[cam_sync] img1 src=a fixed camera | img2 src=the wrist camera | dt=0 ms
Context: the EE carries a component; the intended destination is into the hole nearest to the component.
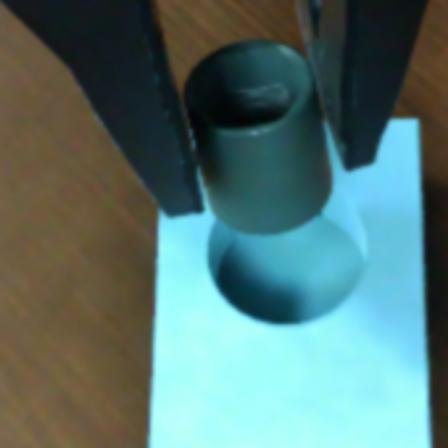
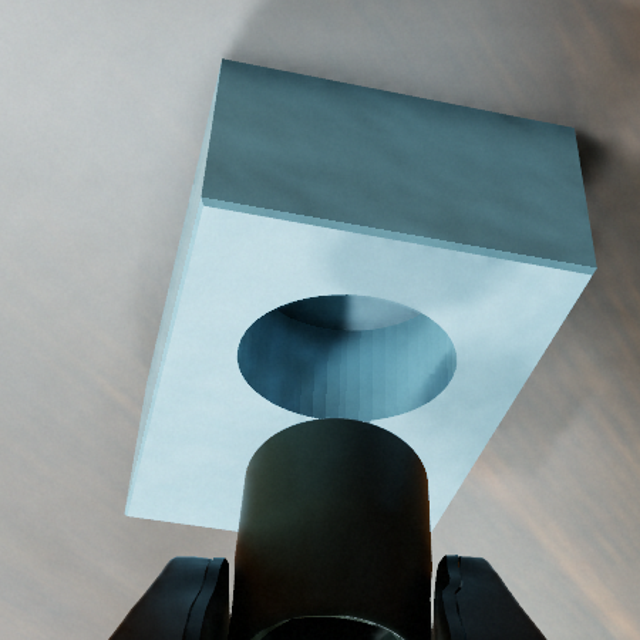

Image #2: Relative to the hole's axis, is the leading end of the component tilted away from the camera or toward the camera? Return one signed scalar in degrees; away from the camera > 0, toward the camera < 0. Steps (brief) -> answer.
If it were straight, the component would be seen about 61° from end-on
It's seen about 46° from end-on
Its tail end leans 61 - 46 = 15° toward the camera, so its leading end points away from the camera
Answer: 15

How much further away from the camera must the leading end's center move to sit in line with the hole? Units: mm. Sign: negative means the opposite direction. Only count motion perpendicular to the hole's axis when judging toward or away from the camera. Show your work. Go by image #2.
Image #2: leading end at (336, 482), hole at (346, 362)
Image #1: leading end at (270, 188), hole at (286, 249)
Let g be the gap along the axis, d the offset away from image #2's camera, and s the offset to the right in image #2
s ≈ -0.6 mm
In image #2 it looks 10.3 mm out along the axis: 0.83 g + 0.56 d = 10.3
In image #1 it looks 7.9 mm out along the axis: 0.4 g - 0.91 d + 0.05 s = 7.9
Solving: g = 14.1 mm, d = -2.5 mm
Answer: 2.5

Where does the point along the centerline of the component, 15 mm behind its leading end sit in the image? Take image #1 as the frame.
(253, 106)

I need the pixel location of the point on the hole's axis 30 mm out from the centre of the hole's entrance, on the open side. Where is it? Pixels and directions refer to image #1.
(268, 146)

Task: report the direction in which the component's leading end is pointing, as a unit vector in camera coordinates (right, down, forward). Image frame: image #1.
[0.18, 0.62, 0.77]

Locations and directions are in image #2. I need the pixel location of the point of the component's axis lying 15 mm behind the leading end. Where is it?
(331, 631)

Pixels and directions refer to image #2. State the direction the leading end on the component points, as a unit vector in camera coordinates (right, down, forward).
[0.02, -0.47, 0.88]

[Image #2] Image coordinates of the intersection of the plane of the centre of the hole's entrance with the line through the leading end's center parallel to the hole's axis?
(341, 347)

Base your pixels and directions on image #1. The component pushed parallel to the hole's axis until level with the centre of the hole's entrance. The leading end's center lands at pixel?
(278, 234)

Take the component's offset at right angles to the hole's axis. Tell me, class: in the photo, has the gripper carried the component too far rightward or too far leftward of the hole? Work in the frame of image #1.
It has carried it too far leftward.

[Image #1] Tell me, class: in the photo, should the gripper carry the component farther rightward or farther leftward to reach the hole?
It should carry it farther rightward.
